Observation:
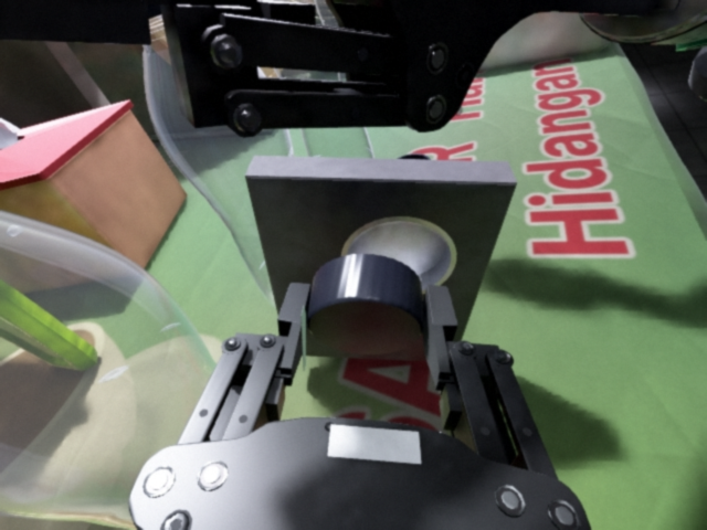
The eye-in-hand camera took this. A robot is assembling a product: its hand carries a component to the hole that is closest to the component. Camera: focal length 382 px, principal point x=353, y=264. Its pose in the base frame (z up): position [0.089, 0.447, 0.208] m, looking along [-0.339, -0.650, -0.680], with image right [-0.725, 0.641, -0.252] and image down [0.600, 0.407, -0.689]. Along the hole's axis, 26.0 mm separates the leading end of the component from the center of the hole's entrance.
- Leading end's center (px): x=366, y=288
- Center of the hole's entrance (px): x=398, y=261
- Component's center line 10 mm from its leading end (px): x=365, y=311
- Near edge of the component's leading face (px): x=364, y=253
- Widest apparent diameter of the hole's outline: 104 px
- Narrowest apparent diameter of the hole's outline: 74 px
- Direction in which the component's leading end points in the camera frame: [0.07, -0.79, 0.61]
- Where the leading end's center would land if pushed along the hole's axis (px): x=368, y=241

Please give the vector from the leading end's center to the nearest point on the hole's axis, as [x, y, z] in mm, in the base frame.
[-7.1, 7.0, -14.4]

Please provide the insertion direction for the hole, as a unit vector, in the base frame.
[-0.70, -0.71, 0.00]

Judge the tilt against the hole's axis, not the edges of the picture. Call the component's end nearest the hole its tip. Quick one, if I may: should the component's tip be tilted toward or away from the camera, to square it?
Away

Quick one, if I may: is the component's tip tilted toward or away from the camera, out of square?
Toward

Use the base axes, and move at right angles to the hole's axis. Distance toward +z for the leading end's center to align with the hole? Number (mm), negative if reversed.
-14.4

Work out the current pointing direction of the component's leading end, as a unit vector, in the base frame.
[-0.73, -0.68, 0.11]

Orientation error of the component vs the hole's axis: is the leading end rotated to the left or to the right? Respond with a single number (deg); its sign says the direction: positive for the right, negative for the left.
1.2

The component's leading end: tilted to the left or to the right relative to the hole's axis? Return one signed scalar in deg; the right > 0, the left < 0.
1.2

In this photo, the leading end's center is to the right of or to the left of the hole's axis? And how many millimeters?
12.5 mm left

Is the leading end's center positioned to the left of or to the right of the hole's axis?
Left

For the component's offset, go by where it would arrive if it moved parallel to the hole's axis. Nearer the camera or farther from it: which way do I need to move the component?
Farther from it.

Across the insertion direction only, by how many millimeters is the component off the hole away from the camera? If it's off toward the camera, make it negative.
-12.2 mm
